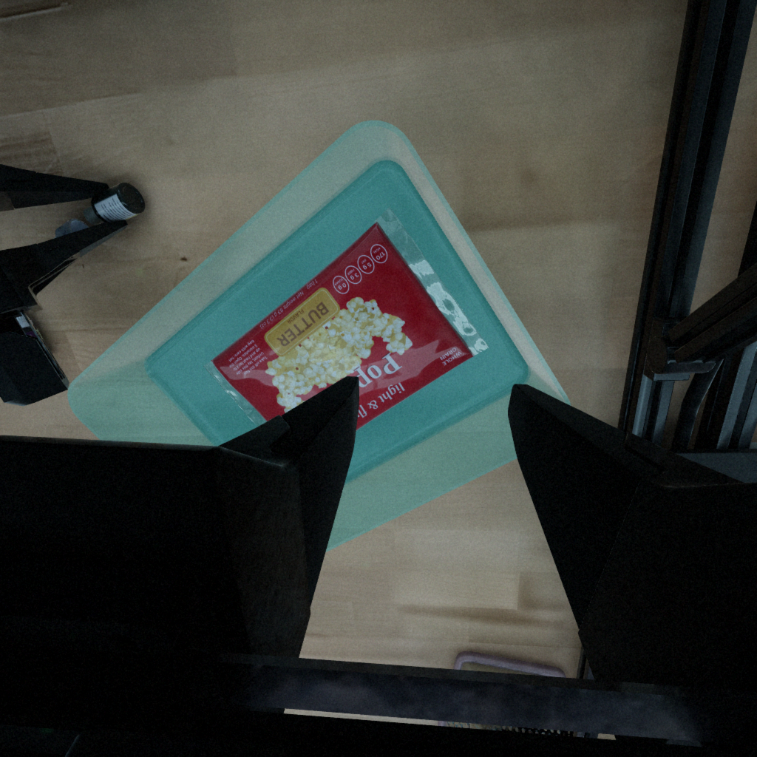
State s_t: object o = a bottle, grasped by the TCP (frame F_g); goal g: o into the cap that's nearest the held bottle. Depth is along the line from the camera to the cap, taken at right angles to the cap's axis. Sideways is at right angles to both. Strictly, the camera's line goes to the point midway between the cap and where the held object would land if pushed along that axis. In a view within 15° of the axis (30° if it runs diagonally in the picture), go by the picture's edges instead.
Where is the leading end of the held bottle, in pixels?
(91, 216)

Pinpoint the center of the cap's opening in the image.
(81, 231)

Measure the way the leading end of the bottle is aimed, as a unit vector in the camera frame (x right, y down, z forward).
[-0.93, 0.22, 0.28]

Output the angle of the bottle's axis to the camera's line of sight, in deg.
48°

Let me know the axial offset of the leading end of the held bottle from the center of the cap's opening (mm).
12.1 mm

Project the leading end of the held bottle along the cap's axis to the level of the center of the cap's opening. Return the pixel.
(77, 223)
